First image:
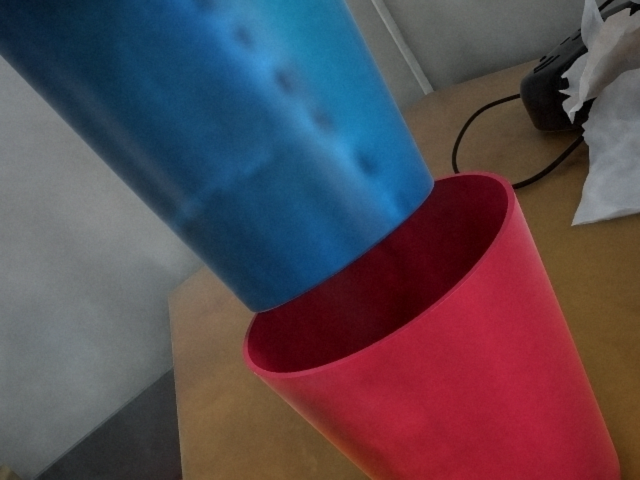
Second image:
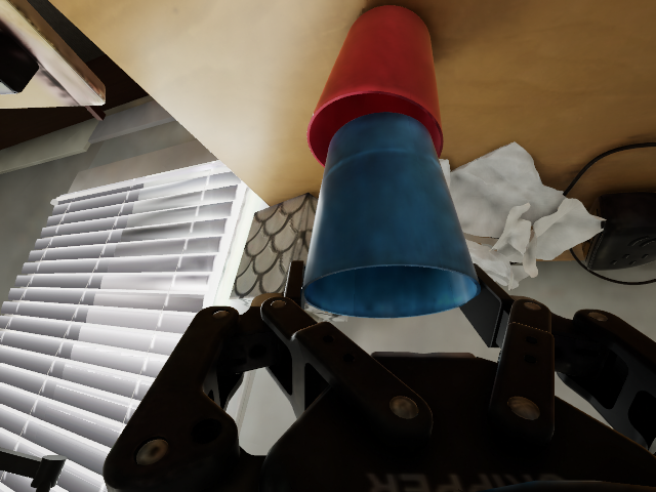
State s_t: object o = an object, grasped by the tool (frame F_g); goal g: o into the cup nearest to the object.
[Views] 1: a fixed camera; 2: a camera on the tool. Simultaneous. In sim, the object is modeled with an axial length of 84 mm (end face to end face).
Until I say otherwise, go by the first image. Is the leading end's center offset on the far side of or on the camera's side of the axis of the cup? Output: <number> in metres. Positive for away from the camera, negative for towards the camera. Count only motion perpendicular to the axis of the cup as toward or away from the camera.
0.0046
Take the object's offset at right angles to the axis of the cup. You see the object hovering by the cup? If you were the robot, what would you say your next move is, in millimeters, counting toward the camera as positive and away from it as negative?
+4.6 mm
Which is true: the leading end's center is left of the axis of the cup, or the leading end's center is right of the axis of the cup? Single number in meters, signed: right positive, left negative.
-0.0028
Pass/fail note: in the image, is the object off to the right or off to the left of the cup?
Off to the left
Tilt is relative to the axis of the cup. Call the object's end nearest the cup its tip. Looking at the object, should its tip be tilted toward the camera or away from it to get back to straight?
away
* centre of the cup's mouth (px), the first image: (366,261)
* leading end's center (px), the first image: (340,244)
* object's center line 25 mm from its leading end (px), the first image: (283,164)
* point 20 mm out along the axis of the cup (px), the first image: (321,198)
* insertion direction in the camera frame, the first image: [0.56, 0.78, 0.28]
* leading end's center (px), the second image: (379,151)
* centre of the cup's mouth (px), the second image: (372,146)
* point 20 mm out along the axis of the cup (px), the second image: (368,175)
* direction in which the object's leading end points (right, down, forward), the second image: [0.02, -0.90, 0.44]
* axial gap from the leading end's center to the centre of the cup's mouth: 0.0062 m
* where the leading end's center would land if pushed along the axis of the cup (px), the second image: (380,143)
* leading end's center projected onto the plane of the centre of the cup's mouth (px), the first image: (353,263)
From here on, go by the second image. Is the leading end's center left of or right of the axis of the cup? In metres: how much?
0.0040 m right
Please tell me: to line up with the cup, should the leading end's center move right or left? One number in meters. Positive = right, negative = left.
-0.0040
